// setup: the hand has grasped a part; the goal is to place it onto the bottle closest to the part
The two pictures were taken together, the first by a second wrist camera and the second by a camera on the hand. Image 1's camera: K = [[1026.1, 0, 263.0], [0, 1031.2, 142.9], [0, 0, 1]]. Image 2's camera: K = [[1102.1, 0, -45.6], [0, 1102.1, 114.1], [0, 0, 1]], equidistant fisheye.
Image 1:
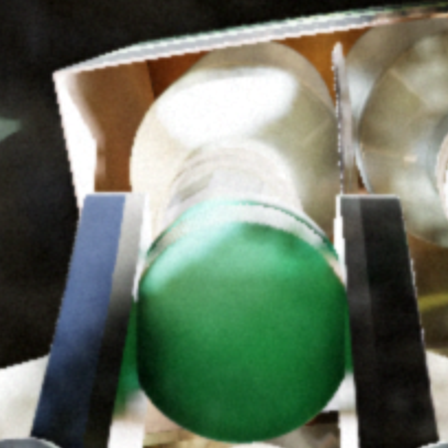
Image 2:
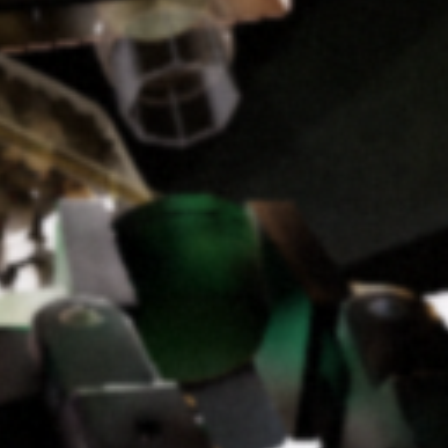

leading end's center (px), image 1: (242, 291)
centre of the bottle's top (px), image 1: (221, 252)
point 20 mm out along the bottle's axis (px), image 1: (212, 291)
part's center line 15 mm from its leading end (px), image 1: (240, 330)
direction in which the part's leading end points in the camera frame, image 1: [0.00, -0.15, 0.99]
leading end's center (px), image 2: (176, 245)
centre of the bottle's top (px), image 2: (179, 105)
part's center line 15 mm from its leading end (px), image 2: (188, 326)
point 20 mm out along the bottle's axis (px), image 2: (198, 193)
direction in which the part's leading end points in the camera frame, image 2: [0.01, -0.71, 0.70]
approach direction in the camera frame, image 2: [-0.02, -0.70, 0.71]
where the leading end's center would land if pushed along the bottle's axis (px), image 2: (151, 116)
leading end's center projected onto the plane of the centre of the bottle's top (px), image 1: (251, 235)

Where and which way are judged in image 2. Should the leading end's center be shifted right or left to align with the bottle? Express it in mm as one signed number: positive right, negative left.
+5

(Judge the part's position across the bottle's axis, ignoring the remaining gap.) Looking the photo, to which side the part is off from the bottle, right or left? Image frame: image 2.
Left

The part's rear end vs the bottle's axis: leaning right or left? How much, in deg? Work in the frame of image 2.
left, 2°

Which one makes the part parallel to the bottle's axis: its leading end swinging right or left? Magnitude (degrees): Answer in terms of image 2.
left, 2°

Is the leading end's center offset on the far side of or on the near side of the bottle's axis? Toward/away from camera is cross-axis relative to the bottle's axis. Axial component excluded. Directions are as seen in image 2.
far side

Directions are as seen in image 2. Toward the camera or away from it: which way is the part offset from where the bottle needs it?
Away

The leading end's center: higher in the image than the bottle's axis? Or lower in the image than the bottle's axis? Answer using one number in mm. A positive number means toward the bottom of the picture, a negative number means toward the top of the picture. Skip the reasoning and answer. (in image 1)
-3

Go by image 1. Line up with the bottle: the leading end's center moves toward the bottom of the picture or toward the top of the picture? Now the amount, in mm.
down, 3 mm
